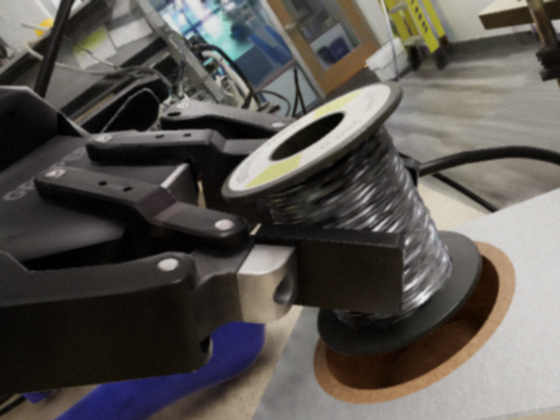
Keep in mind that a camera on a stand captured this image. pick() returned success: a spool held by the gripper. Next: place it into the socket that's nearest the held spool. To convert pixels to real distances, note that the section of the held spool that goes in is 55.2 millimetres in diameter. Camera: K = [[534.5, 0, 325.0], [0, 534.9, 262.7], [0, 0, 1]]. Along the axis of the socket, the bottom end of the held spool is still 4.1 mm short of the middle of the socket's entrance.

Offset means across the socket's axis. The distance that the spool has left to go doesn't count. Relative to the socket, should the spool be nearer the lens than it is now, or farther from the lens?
Nearer
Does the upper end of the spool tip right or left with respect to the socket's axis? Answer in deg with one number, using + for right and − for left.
3
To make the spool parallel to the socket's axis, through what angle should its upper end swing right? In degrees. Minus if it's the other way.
-3
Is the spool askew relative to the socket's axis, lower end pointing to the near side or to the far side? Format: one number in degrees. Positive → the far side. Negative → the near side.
2
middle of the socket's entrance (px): [406, 313]
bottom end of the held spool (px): [396, 290]
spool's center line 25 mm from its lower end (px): [358, 226]
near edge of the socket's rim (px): [441, 365]
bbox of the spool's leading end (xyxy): [319, 234, 482, 357]
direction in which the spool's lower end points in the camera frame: [0.49, 0.76, 0.42]
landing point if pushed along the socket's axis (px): [402, 300]
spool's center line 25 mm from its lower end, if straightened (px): [354, 228]
